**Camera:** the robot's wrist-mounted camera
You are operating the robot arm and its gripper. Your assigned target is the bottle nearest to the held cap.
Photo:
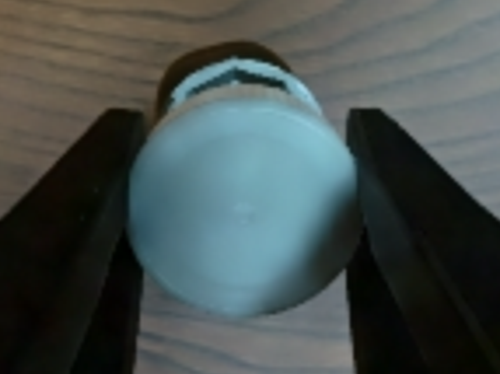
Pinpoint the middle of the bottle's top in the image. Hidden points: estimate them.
x=241, y=133
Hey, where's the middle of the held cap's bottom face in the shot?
x=243, y=186
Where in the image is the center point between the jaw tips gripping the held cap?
x=242, y=150
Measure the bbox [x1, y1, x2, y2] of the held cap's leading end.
[136, 83, 350, 281]
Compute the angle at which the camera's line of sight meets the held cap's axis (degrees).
13
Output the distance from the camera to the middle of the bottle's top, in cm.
10.9 cm
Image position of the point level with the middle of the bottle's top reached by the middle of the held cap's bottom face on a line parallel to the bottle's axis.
x=243, y=187
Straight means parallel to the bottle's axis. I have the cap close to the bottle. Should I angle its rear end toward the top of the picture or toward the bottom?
Top
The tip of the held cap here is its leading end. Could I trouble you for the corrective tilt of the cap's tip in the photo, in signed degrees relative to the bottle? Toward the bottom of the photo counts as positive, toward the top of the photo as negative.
+14°
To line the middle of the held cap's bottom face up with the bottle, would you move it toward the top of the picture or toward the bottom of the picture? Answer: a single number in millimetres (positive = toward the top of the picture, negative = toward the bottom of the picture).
8.5
